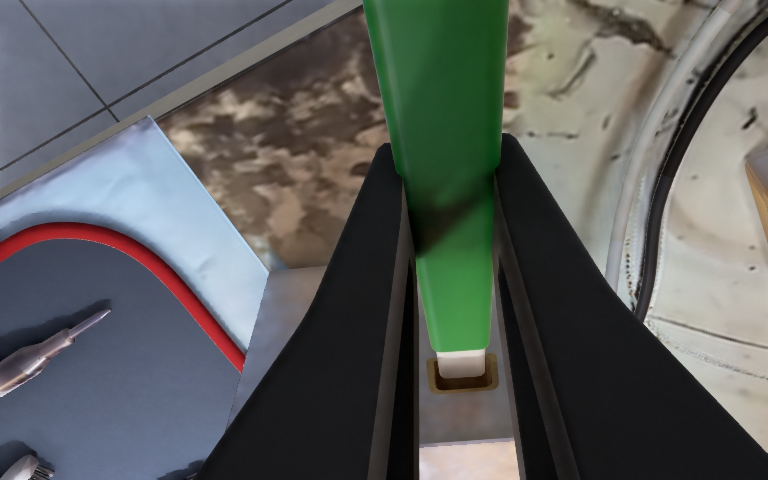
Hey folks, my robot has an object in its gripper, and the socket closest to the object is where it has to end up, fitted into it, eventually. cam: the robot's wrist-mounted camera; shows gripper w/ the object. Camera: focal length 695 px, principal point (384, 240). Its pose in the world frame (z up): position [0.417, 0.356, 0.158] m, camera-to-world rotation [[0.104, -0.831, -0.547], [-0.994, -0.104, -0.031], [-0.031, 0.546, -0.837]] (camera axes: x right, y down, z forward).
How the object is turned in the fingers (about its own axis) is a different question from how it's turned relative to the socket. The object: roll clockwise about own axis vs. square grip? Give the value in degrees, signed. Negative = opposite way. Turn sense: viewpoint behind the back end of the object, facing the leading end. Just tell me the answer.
-0.9
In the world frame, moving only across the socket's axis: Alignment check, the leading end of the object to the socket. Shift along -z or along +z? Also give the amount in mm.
+z, 0.1 mm
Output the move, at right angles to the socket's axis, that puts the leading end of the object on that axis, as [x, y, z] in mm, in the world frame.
[0.0, -0.1, 0.1]
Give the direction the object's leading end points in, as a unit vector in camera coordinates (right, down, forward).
[0.12, 0.50, 0.86]
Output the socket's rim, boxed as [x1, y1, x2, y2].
[432, 356, 492, 390]
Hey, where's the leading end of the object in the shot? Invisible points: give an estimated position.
(461, 363)
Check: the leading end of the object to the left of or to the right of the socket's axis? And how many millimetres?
Left, 0.1 mm
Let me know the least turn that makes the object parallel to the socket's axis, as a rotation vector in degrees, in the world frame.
[-6, 26, 1]
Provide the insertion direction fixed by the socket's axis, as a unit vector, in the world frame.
[-0.97, -0.23, 0.00]
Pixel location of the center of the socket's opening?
(462, 373)
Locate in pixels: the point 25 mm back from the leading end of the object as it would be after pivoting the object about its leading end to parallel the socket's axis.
(452, 269)
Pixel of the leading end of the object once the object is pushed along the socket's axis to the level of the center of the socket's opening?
(462, 373)
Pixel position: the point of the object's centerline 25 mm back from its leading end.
(457, 316)
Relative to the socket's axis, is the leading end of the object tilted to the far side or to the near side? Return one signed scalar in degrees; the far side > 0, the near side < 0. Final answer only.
26.7
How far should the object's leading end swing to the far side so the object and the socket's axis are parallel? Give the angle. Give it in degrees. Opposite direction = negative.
-26.7
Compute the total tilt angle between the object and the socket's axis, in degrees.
26.7°
